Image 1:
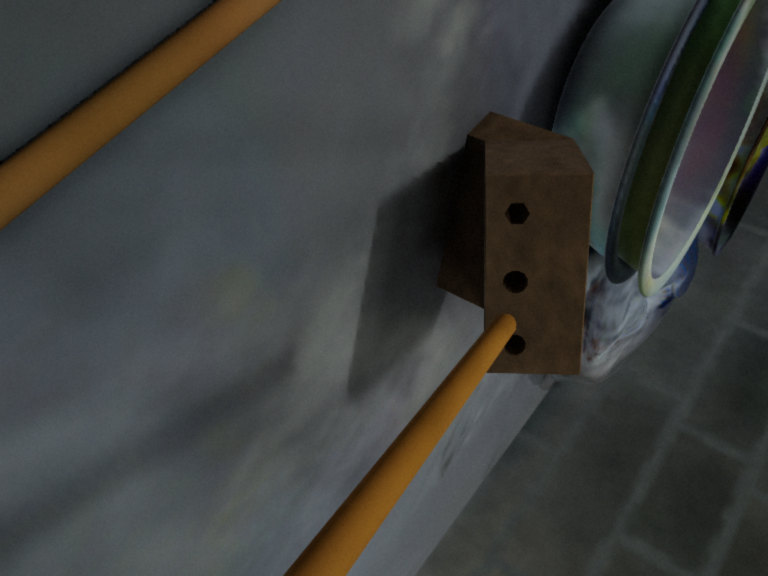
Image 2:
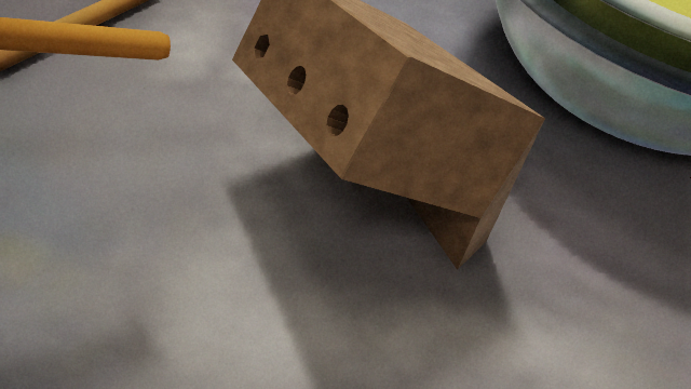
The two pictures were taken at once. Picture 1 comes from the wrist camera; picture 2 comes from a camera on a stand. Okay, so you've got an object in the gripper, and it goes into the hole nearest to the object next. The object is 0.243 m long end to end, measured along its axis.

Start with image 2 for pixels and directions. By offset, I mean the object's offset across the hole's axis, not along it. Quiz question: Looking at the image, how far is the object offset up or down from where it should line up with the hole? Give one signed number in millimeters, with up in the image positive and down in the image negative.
-3.2 mm
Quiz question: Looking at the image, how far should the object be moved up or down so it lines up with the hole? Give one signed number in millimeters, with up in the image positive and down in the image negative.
+3.2 mm
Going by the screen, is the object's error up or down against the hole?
The error is down on the screen.
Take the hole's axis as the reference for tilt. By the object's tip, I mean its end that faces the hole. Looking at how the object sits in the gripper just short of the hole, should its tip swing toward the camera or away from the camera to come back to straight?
Its tip should swing 9° away from the camera.
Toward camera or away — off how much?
3.5 mm away from the camera.
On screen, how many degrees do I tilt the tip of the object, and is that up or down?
15°, down
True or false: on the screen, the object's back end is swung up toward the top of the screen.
False
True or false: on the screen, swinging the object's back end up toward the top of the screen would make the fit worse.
False
